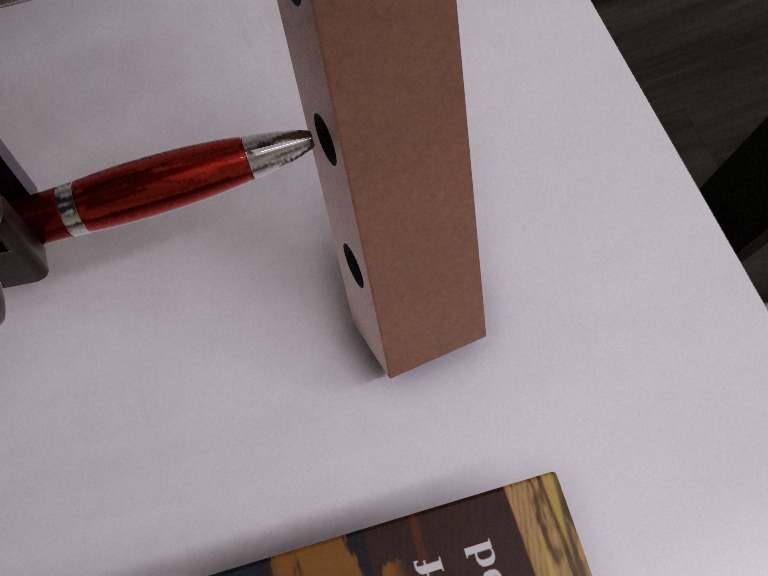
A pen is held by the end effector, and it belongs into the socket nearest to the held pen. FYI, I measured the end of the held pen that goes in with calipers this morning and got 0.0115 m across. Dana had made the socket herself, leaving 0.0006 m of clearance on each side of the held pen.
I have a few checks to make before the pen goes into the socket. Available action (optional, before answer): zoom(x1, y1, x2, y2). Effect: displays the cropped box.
zoom(80, 0, 370, 290)
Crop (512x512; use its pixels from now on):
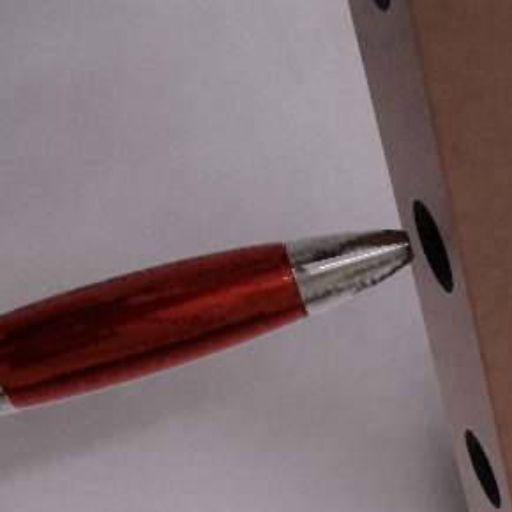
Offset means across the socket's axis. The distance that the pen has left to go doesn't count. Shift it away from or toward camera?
Away
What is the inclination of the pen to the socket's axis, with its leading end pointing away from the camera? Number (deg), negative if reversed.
-10.8
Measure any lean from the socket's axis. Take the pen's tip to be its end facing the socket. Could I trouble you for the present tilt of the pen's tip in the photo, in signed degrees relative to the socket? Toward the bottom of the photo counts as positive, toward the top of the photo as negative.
+3.3°
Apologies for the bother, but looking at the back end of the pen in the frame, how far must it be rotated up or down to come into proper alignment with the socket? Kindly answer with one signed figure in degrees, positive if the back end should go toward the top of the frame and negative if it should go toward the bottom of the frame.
-3.3°
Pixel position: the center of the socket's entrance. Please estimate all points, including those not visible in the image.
(432, 246)
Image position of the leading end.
(410, 244)
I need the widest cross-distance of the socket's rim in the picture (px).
100 px
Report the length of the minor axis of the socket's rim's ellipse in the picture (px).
21 px
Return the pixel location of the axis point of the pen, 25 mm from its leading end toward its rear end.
(221, 302)
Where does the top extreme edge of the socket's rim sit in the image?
(415, 199)
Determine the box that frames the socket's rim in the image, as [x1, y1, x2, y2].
[413, 199, 453, 293]
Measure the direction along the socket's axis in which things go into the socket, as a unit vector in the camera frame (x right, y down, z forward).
[0.90, -0.38, 0.22]
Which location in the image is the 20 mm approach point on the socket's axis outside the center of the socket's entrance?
(287, 300)
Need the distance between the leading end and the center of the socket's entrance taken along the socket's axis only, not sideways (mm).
3.1 mm
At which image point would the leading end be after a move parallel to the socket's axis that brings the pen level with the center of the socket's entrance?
(433, 236)
